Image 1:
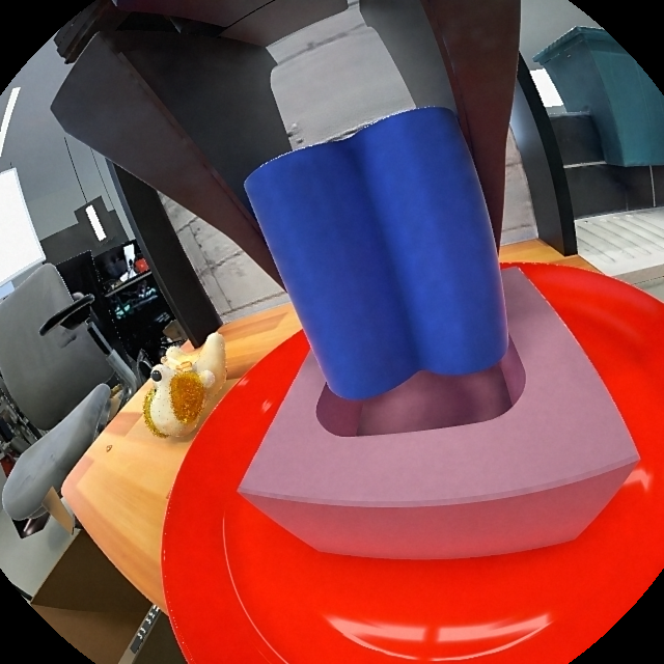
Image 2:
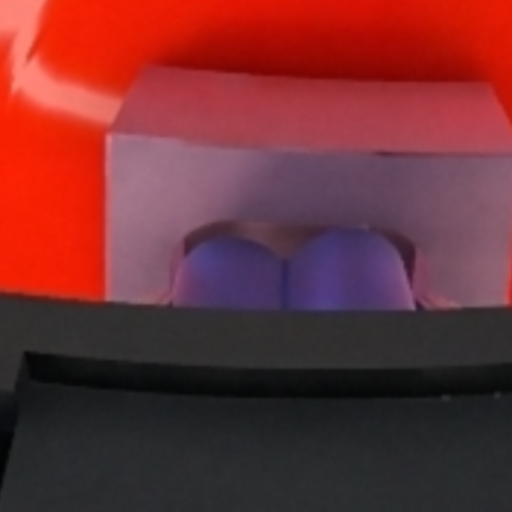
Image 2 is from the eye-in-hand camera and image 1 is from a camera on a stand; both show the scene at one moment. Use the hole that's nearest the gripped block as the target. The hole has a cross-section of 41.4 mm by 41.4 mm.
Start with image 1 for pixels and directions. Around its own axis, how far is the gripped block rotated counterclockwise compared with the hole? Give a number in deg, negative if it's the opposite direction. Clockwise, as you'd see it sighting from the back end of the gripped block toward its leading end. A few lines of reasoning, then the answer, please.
Across its leading end, its midline runs from (336, 357) to (489, 317)
Matched to the hole, that would run from (338, 352) to (493, 322)
So it's rolled about 8° counterclockwise
Final answer: 8

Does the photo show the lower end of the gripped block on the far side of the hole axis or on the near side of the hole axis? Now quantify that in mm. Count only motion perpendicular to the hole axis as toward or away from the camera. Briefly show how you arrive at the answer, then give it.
Image 1: leading end at (412, 338), hole at (416, 354)
Image 2: leading end at (295, 330), hole at (296, 332)
Let g be the gap along the axis, d the offset away from image 1's camera, and s the offset to the right in image 1
s ≈ 0.2 mm
In image 1 it looks 3.5 mm out along the axis: 0.81 g + 0.58 d = 3.5
In image 2 it looks -0.3 mm out along the axis: 0.53 g - 0.84 d - 0.13 s = -0.3
Solving: g = 2.8 mm, d = 2.1 mm
Final answer: far side, 2.1 mm

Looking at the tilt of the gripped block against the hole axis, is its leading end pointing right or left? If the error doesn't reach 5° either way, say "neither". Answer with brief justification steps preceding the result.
Leading end at (412, 338)
30 mm back along its center line: (369, 199)
If it were straight, that would be at (364, 201)
The difference has a component of 5.2 px right
At about 5.42 px/mm, that's 5.2 / 5.42 = 1.0 mm
Its back end leans asin(1.0 / 30) = 2° that way, so its leading end points left
Final answer: neither

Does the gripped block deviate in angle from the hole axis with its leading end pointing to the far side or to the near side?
near side
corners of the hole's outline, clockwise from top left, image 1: (348, 324), (488, 291), (540, 410), (302, 438)
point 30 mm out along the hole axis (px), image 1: (369, 216)
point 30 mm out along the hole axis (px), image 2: (293, 438)
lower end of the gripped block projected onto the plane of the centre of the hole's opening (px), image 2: (296, 321)
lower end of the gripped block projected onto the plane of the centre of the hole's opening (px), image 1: (415, 348)

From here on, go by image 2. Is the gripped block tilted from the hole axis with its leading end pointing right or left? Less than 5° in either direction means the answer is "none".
none

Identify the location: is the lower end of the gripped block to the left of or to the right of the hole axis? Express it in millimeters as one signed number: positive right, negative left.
-0.1
